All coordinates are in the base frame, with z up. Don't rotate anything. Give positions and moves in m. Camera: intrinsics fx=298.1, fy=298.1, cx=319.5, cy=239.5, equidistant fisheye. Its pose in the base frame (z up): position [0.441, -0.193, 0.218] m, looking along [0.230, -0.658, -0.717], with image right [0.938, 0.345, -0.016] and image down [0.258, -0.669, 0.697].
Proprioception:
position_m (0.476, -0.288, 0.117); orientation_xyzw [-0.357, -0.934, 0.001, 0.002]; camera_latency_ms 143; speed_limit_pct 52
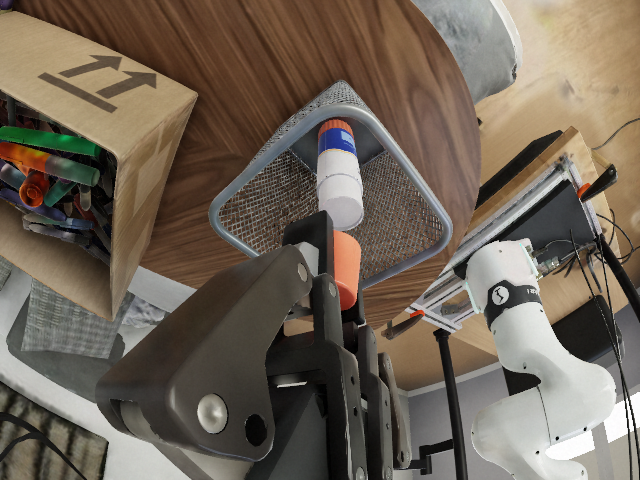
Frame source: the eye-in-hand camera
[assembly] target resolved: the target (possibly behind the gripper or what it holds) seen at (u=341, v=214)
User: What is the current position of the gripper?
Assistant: (0.476, -0.288, 0.117)
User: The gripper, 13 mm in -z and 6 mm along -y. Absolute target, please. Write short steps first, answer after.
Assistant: Now at (0.476, -0.288, 0.117)
Move by (0.000, -0.006, -0.013)
x: 0.476 + 0.000 = 0.476
y: -0.288 - 0.006 = -0.294
z: 0.117 - 0.013 = 0.104
Answer: (0.476, -0.294, 0.104)
